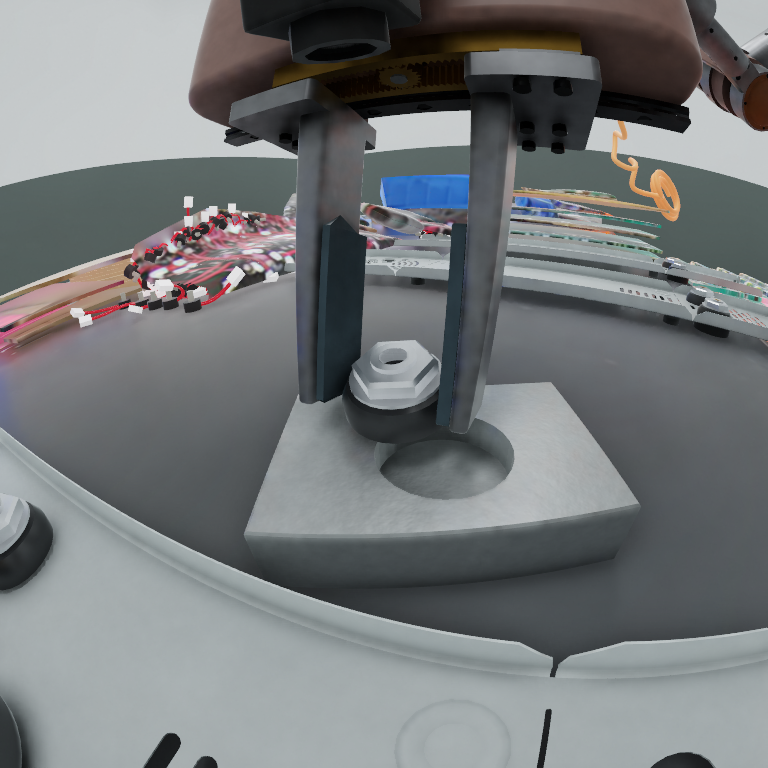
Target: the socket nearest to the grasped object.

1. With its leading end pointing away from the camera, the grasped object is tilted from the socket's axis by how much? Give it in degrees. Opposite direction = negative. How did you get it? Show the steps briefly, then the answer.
If it were straight, the grasped object would be seen about 60° from end-on
It's seen about 48° from end-on
Its top leans 60 - 48 = 12° toward the camera, so its leading end points away from the camera
So: 12
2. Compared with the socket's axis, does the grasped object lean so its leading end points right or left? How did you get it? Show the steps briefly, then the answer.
Leading end at [399, 401]
10 mm back along its center line: [395, 372]
If it were straight, that would be at [398, 367]
The difference has a component of 2.5 px left
At about 3.96 px/mm, that's 2.5 / 3.96 = 0.6 mm
Its top leans asin(0.6 / 10) = 3° that way, so its leading end points right
So: right
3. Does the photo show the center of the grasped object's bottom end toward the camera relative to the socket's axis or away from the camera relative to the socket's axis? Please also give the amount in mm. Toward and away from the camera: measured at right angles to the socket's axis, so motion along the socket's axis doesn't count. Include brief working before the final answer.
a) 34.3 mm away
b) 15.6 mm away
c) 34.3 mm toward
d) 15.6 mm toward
Leading end at [399, 401], socket at [444, 449]
Gap along the axis ≈ 4.3 mm
Pushed straight in, it lands at [400, 415]
Its miss has a component of 34.8 px away from the camera
Scale that way ≈ 2.23 px/mm
Offset = 34.8 / 2.23 = 15.6 mm
So: b
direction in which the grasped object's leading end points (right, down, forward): [0.13, 0.76, 0.63]
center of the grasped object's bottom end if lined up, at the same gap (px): [445, 435]
